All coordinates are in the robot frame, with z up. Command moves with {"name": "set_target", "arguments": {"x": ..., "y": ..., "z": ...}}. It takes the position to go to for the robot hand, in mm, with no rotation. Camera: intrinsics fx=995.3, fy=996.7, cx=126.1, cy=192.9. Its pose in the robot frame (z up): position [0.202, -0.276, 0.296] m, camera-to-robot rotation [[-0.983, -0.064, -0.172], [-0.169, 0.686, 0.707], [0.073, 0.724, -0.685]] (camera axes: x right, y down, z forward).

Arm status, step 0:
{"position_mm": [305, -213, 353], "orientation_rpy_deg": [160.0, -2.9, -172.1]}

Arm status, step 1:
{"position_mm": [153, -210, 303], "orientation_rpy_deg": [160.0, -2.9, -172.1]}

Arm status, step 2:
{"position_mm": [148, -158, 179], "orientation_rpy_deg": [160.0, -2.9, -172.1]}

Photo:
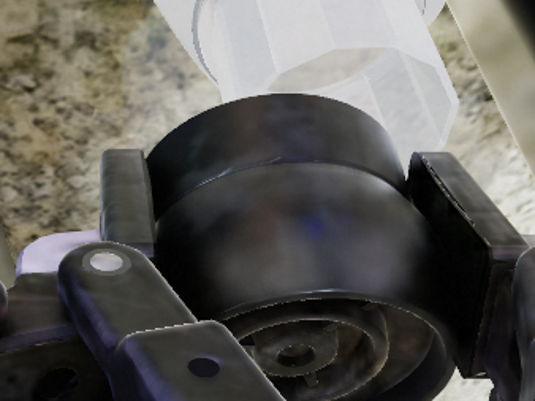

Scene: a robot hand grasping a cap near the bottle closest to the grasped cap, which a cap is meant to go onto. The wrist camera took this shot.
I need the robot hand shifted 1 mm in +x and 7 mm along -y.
{"name": "set_target", "arguments": {"x": 149, "y": -165, "z": 179}}

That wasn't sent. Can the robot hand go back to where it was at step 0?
{"name": "set_target", "arguments": {"x": 305, "y": -213, "z": 353}}

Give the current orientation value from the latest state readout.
[160.0, -2.9, -172.1]
